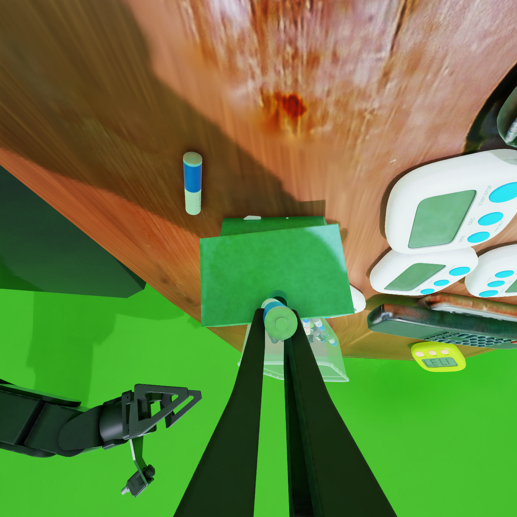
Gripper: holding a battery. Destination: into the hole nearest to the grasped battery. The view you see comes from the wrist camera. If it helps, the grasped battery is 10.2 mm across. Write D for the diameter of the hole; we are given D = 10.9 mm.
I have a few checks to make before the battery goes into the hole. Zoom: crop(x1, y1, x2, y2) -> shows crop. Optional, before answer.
crop(220, 260, 320, 360)
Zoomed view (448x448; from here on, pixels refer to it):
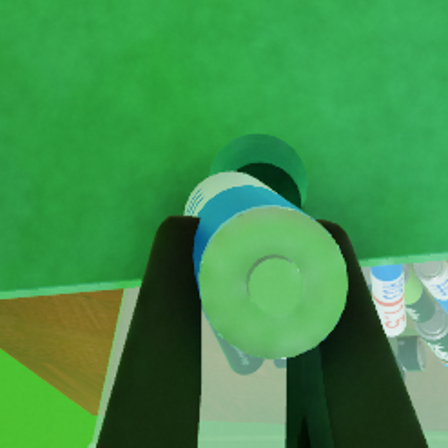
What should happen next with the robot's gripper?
Swing the battery's back end 6° left and 10° up in the image, pivoting on its leading end. Move the battery 3.0 mm right and 4.0 mm up in the image. Then slide it straight in.
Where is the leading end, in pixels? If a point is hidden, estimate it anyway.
[230, 219]
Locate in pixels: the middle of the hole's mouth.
[257, 182]
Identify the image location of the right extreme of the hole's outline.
[307, 182]
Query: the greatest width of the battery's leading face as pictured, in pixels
96
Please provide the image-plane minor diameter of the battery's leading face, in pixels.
94
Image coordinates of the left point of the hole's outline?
[208, 183]
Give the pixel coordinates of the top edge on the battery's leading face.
[230, 171]
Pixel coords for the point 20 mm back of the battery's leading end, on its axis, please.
[245, 241]
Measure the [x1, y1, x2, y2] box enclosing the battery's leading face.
[183, 171, 278, 267]
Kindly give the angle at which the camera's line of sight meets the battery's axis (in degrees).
7
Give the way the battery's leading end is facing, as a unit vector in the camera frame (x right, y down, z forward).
[-0.01, 0.10, 0.99]
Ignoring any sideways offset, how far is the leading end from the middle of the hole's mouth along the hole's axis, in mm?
Unclear from nearly end-on: about 0 to 7 mm. A look from the side would settle it.
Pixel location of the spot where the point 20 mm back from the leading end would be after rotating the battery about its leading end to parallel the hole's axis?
[222, 203]
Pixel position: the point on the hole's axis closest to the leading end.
[257, 181]
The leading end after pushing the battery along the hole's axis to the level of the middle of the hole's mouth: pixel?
[231, 220]
